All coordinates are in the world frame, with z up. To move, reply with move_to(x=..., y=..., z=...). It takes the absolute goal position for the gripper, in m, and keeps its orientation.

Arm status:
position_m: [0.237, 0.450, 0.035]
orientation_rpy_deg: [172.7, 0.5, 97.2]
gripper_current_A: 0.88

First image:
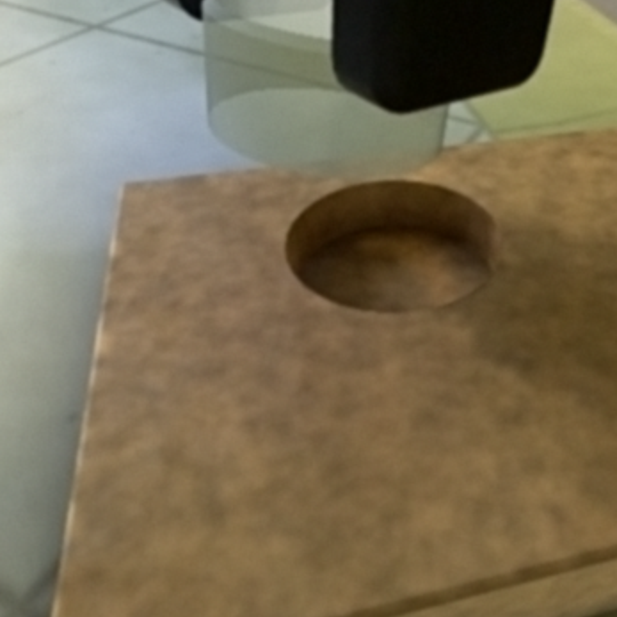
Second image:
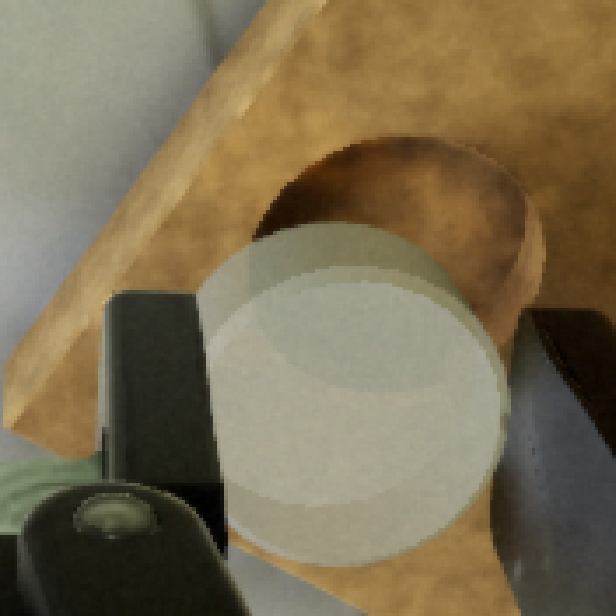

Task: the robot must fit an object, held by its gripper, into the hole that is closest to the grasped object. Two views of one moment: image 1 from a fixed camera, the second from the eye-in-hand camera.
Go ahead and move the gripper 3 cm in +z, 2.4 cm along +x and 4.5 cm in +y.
move_to(x=0.261, y=0.495, z=0.065)
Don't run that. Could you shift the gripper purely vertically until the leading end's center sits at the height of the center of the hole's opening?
move_to(x=0.237, y=0.450, z=0.022)
